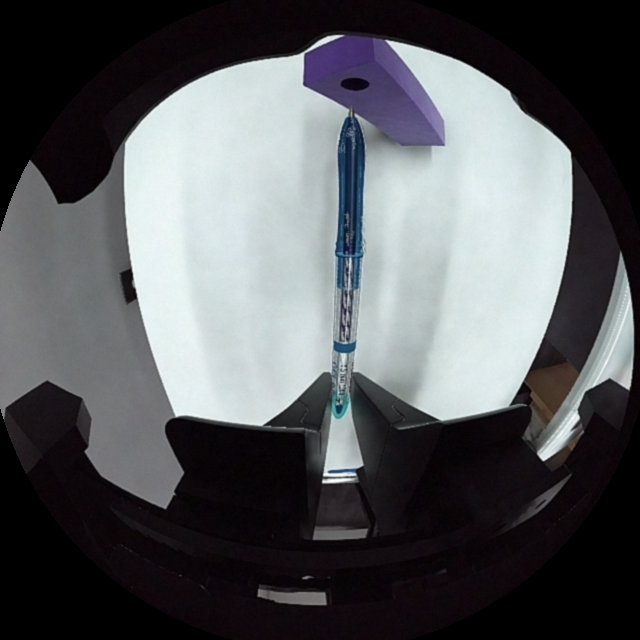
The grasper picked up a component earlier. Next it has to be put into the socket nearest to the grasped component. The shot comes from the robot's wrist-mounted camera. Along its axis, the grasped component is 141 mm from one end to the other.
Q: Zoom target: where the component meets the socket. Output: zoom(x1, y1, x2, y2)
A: zoom(290, 30, 440, 180)
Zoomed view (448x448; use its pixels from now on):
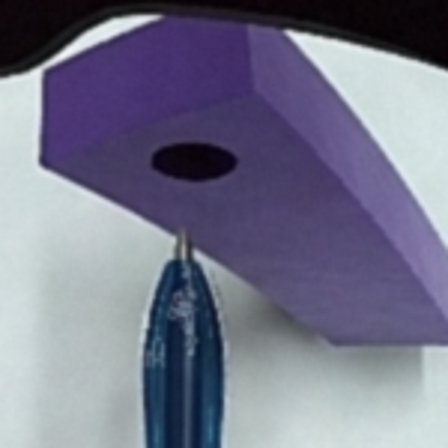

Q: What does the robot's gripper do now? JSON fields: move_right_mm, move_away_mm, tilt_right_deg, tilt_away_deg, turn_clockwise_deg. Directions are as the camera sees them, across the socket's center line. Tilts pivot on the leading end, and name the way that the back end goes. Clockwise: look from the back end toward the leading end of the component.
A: {"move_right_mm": 1.6, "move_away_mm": 4.5, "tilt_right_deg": 0, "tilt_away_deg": -1, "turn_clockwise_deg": 0}

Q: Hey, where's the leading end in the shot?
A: (182, 226)

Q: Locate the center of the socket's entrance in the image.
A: (194, 163)

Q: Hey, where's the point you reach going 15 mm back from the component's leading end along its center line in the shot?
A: (183, 336)

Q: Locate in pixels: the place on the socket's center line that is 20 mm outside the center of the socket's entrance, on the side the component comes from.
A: (197, 290)

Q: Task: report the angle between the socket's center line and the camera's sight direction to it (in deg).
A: 56.7°

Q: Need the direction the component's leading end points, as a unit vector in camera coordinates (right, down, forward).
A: [0.00, -0.89, -0.45]

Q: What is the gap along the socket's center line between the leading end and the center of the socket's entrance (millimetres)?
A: 12.9 mm

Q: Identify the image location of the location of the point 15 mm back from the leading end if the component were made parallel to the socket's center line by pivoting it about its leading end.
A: (183, 335)

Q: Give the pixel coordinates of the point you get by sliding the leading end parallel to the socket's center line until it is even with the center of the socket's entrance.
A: (180, 145)

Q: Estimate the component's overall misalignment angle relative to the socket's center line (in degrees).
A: 1.3°
